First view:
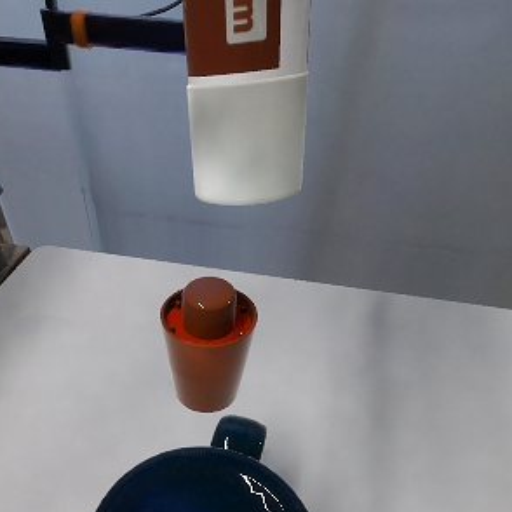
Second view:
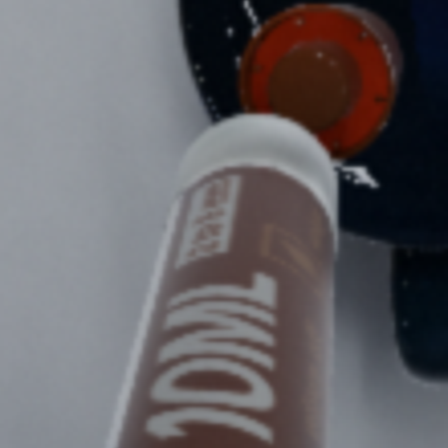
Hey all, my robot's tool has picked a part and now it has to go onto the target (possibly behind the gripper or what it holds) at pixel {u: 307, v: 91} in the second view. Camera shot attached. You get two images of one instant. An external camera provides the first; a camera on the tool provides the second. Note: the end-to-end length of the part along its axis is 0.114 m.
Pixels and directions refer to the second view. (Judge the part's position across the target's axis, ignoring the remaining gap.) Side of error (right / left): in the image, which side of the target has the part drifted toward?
Left
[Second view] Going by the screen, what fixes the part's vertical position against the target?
Bring it higher
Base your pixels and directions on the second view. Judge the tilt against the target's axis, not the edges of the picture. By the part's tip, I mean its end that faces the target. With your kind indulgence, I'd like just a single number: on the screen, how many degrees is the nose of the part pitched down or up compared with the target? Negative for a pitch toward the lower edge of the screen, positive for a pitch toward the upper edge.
+8°
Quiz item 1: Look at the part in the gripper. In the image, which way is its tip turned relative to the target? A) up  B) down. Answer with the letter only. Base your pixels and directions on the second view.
A
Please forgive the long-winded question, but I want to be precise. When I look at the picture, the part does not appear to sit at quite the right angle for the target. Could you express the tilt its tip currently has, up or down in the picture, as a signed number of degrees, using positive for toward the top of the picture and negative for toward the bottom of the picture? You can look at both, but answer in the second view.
+8°
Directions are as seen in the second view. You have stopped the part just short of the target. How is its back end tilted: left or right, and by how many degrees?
Right, 9°
